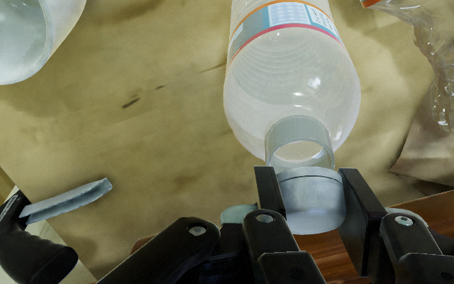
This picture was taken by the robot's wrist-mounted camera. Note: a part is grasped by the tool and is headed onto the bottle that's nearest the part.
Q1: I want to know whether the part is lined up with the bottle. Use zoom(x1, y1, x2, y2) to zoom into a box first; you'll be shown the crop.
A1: zoom(250, 120, 390, 260)
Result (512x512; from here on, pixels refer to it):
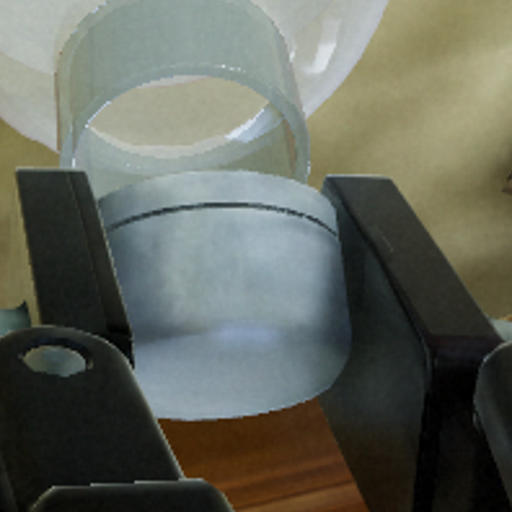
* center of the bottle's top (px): (185, 167)
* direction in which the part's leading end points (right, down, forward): [-0.01, -0.86, 0.51]
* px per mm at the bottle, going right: 9.7
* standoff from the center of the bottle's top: 10.2 mm
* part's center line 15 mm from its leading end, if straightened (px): (214, 335)
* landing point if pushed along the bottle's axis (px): (189, 167)
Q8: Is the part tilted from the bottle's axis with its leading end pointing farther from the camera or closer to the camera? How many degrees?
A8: closer, 25 degrees
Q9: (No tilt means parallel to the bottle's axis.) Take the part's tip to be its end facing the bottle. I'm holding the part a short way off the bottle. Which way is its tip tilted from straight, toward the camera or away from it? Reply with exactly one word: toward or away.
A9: toward
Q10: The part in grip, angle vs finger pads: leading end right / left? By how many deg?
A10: left, 1 degree
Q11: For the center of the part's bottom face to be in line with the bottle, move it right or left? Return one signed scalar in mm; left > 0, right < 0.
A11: 0.5
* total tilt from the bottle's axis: 25 degrees
